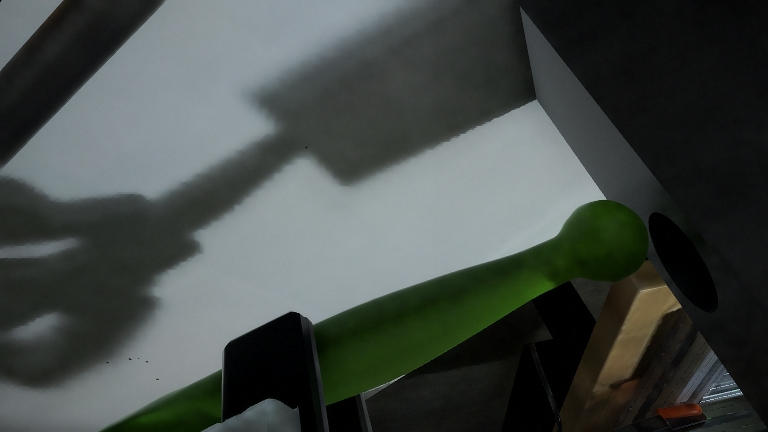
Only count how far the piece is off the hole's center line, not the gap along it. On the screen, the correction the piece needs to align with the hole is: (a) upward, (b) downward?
(b) downward
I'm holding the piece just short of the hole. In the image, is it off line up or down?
up
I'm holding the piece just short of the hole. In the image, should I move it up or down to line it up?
down
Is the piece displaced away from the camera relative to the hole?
No
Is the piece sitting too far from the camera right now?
No
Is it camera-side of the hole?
Yes.
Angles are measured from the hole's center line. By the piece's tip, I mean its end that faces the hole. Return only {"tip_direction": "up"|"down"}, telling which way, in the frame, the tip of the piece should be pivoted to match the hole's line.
{"tip_direction": "up"}
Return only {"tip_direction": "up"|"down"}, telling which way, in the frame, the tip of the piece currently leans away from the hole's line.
{"tip_direction": "down"}
